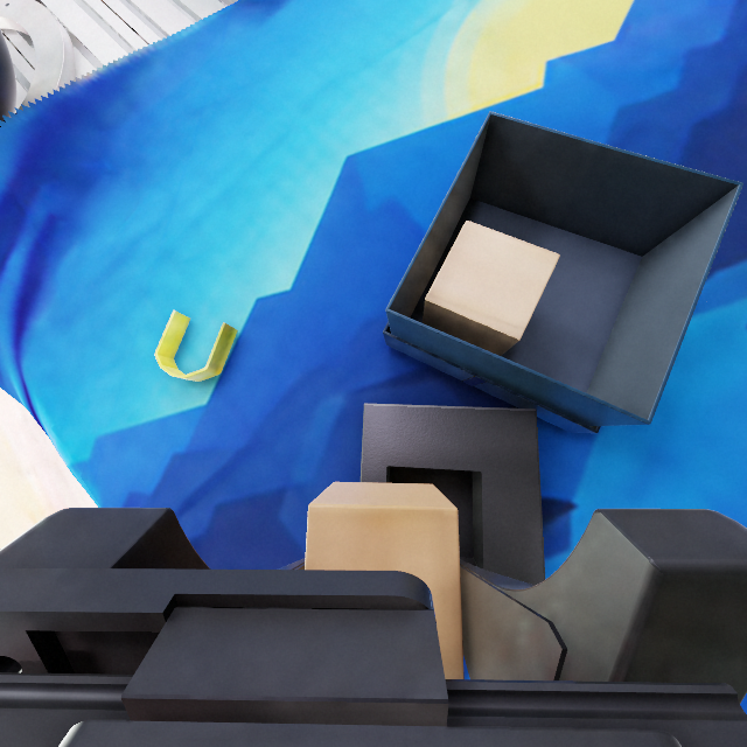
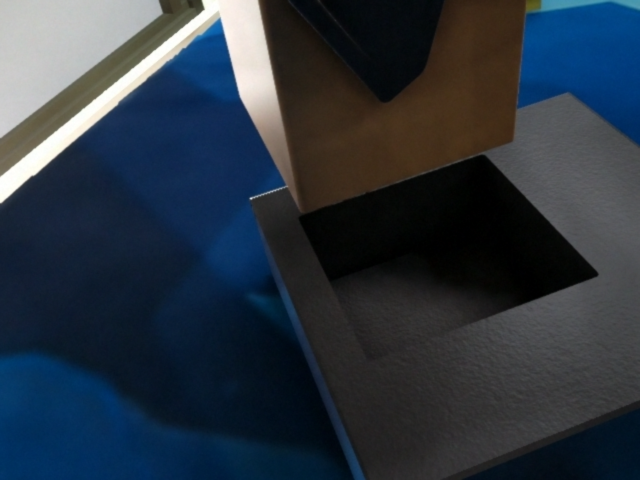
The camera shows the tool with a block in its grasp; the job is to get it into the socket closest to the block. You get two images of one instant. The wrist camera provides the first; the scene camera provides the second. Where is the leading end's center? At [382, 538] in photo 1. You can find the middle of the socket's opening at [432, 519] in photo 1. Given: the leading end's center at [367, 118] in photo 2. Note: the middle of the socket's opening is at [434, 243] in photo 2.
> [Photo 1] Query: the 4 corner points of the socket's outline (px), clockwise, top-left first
[386, 465], [481, 471], [483, 578], [383, 568]
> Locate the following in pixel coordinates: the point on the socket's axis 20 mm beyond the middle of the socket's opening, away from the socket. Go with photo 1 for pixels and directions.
[435, 529]
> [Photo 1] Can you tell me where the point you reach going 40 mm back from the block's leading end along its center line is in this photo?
[381, 569]
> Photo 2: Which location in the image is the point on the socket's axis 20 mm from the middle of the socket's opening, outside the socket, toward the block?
[429, 186]
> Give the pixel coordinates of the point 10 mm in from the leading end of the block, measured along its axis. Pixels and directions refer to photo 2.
[364, 88]
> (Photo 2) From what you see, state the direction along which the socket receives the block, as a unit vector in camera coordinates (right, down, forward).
[0.17, 0.74, 0.65]
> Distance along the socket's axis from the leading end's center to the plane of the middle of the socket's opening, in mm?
26.4 mm
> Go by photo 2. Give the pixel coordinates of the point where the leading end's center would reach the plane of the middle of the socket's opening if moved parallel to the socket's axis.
[377, 191]
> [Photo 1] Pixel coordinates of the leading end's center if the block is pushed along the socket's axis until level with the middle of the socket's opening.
[386, 524]
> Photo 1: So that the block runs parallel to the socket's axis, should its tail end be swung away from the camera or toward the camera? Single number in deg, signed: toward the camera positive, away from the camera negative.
-1
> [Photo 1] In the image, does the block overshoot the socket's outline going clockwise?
No.
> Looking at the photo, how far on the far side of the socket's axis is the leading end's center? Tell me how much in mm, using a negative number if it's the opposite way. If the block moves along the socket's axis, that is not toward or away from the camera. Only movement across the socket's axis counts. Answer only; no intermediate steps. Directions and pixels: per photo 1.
4.8
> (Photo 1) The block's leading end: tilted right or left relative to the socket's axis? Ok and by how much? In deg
left, 5°
